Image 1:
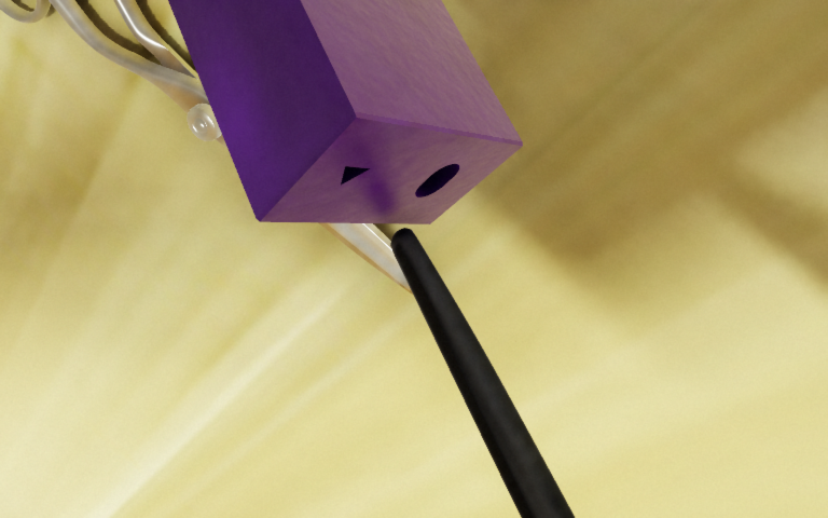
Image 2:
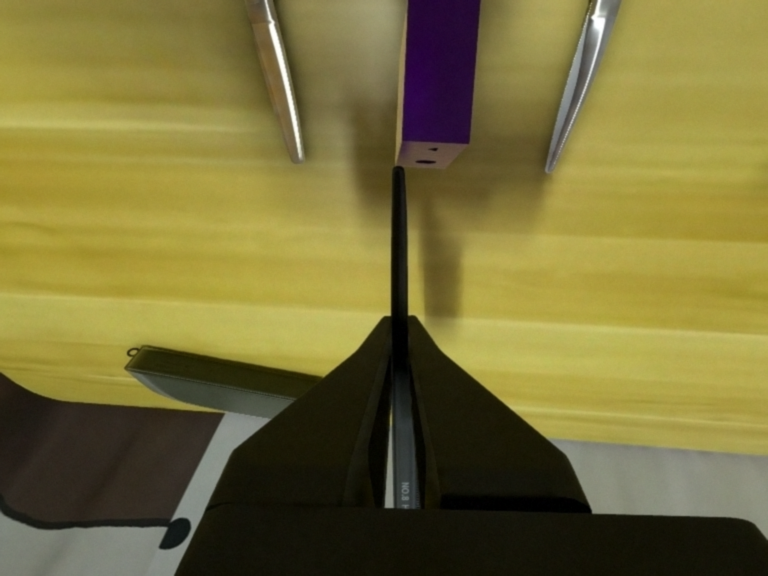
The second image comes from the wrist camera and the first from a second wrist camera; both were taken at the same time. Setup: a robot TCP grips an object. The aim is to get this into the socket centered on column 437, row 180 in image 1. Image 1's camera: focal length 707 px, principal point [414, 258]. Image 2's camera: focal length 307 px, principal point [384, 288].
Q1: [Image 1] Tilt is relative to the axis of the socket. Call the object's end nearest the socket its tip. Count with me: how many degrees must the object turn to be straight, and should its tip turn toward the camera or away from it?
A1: 3 degrees, toward the camera.
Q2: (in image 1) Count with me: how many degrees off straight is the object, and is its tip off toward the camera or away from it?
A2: 3 degrees, away from the camera.
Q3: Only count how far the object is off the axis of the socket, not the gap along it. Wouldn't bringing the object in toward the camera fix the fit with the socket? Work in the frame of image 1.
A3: Yes
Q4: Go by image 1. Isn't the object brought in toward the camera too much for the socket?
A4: No
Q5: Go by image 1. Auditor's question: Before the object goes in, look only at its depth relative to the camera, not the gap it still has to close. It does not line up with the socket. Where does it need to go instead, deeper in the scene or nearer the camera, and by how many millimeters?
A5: Nearer the camera, 5.8 mm
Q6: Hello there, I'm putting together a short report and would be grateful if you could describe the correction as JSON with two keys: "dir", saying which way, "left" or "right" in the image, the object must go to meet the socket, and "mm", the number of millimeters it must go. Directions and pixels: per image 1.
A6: {"dir": "right", "mm": 7.9}
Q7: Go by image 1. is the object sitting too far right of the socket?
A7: no
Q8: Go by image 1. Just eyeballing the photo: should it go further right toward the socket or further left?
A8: It should go further right.
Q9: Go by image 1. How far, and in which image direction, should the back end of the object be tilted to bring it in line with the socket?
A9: 2° to the left
